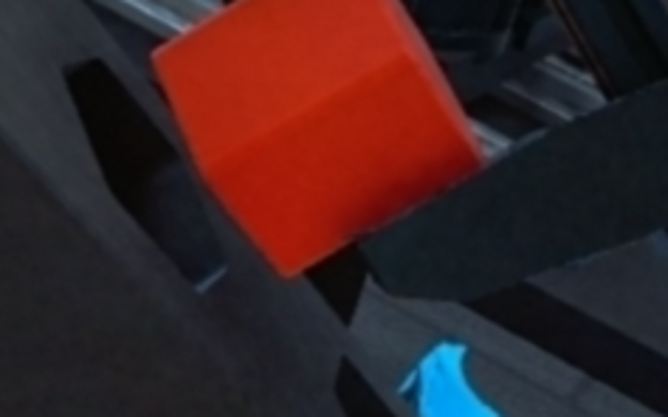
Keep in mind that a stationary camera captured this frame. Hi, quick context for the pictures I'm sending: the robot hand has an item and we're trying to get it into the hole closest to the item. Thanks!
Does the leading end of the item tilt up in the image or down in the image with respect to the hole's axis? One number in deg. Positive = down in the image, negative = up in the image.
0

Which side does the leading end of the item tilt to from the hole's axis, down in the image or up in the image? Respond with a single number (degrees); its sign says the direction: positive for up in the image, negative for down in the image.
0
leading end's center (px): [230, 157]
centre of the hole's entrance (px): [148, 170]
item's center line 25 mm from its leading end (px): [408, 52]
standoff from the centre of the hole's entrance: 10.1 mm
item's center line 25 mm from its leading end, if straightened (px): [407, 50]
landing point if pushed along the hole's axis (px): [160, 199]
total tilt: 1 degree
